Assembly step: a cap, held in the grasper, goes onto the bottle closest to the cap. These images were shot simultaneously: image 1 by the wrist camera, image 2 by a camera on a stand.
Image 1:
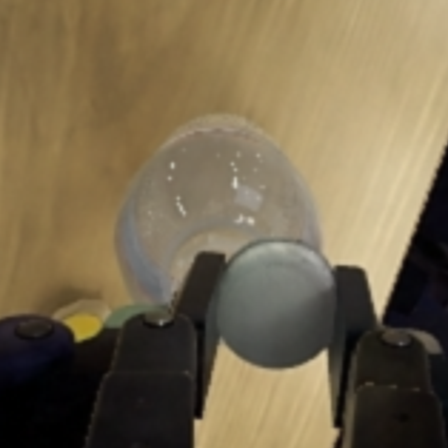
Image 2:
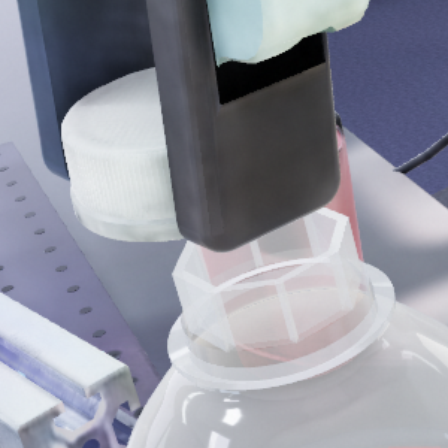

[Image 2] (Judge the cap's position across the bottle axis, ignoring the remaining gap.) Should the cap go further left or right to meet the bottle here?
right
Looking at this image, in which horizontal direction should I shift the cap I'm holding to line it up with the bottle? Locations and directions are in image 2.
To the right.
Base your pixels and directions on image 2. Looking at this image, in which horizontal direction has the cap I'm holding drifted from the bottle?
To the left.
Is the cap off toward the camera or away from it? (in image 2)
away
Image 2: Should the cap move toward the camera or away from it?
toward
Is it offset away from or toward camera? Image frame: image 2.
Away
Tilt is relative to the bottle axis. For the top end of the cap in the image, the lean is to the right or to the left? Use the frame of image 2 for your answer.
right
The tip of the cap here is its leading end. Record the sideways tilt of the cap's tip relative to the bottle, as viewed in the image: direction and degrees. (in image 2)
Left, 4°
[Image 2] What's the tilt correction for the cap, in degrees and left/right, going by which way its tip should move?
4° right
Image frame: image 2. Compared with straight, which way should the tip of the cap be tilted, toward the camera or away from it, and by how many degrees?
Toward the camera, 4°
